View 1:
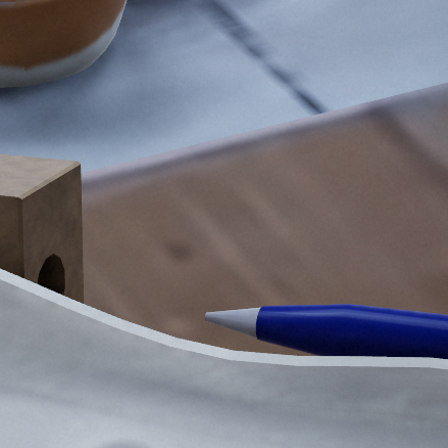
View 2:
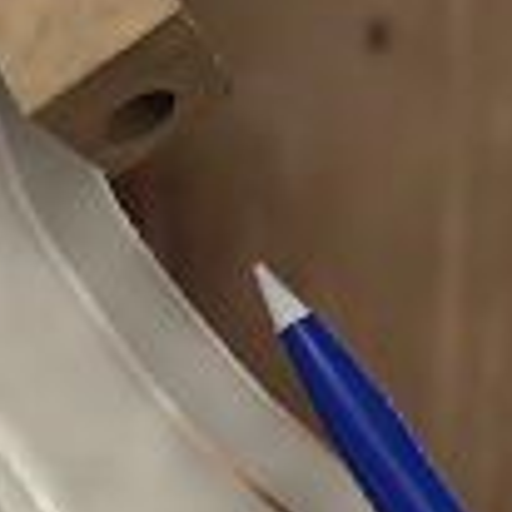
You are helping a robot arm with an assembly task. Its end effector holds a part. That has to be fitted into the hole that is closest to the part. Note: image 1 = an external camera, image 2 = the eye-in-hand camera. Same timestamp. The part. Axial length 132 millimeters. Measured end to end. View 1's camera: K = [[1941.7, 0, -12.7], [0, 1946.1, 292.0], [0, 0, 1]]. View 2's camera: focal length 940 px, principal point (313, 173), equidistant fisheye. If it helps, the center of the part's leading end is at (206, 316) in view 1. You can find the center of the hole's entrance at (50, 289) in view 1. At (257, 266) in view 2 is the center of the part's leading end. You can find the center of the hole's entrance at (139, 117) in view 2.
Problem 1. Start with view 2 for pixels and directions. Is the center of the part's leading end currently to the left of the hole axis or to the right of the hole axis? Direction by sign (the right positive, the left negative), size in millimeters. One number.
2.5

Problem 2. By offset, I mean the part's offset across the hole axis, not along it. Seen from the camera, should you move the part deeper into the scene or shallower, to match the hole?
Shallower

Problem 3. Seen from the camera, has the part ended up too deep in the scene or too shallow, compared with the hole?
Too deep
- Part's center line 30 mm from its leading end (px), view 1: (420, 342)
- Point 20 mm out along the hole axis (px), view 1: (182, 305)
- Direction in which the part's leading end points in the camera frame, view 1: [-0.89, -0.11, 0.44]
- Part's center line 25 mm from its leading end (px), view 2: (380, 454)
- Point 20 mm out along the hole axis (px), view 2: (224, 255)
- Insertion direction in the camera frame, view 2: [-0.54, -0.79, 0.30]
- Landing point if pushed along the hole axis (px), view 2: (160, 112)
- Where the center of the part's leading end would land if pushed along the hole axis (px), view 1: (57, 298)

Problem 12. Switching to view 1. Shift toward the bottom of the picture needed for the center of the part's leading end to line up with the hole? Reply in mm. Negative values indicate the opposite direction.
-1.2

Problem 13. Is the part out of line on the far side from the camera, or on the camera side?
On the far side from the camera, 2.8 mm.

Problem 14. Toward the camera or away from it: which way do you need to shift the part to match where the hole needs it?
Toward
